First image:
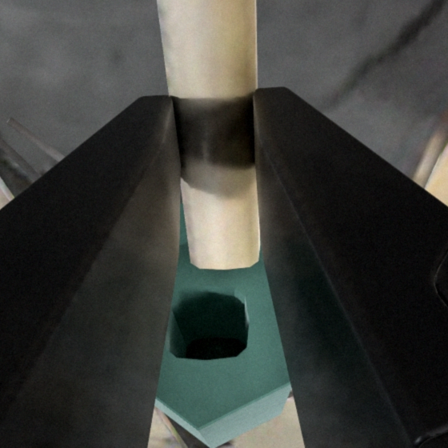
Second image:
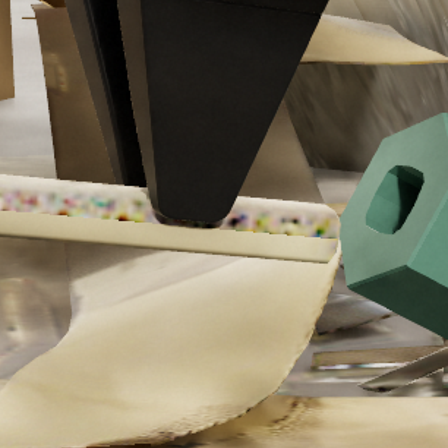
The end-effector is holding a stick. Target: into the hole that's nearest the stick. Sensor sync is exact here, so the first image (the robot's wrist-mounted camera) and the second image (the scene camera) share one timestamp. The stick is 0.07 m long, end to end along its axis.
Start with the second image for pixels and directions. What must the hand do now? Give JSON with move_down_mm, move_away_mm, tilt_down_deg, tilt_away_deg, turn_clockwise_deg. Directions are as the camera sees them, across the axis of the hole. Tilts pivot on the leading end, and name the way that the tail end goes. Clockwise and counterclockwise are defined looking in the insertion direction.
{"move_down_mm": -9.5, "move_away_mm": -2.6, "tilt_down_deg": -20, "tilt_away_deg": 2, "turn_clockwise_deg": 0}
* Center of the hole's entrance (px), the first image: (206, 322)
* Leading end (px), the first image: (224, 251)
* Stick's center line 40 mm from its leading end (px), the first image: (207, 20)
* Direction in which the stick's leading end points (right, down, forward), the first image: [0.10, 0.74, 0.67]
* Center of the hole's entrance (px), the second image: (394, 199)
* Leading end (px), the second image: (328, 234)
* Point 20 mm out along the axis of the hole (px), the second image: (290, 143)
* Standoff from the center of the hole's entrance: 5.8 mm
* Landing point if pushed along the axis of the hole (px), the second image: (358, 249)
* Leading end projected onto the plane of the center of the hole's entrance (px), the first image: (225, 263)
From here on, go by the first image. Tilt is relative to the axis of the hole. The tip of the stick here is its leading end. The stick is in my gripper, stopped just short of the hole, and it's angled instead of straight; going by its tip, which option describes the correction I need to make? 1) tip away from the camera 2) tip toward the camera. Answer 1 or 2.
1
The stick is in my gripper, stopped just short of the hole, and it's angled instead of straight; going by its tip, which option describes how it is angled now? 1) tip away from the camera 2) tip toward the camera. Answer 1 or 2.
2
